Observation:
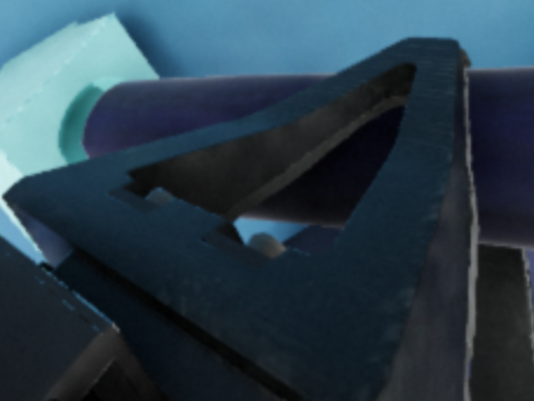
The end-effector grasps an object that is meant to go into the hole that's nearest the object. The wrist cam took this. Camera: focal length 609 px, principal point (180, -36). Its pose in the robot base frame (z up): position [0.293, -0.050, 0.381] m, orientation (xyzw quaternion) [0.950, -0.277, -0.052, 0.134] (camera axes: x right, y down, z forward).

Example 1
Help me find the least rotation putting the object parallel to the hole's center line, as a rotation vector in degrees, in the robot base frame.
[-4, 0, 6]
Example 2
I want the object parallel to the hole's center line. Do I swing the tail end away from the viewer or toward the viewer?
toward
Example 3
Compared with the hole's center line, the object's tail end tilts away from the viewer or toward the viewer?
away
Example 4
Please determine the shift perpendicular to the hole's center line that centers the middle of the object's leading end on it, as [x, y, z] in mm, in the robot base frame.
[0.1, -0.1, -0.1]
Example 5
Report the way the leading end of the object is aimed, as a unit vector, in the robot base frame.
[-0.82, 0.13, -0.55]
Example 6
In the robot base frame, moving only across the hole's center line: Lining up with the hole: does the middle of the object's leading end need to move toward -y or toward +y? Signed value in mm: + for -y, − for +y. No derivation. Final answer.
0.1
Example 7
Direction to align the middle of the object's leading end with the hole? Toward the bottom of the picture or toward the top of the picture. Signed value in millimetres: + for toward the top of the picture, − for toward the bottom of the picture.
0.0
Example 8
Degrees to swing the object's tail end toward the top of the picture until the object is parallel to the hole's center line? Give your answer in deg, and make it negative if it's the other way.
5.9
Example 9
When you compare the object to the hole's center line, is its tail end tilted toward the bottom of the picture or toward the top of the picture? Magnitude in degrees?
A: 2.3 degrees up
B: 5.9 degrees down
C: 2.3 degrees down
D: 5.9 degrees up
B
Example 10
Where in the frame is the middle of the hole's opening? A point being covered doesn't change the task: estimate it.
(113, 141)
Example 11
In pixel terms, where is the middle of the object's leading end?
(124, 139)
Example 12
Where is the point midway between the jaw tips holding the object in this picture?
(460, 123)
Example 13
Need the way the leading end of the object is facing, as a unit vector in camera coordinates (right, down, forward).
[-0.75, 0.16, 0.64]
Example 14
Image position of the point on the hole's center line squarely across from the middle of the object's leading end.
(125, 139)
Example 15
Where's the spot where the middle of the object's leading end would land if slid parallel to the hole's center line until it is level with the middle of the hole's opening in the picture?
(112, 141)
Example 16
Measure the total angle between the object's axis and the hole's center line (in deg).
7.7 degrees
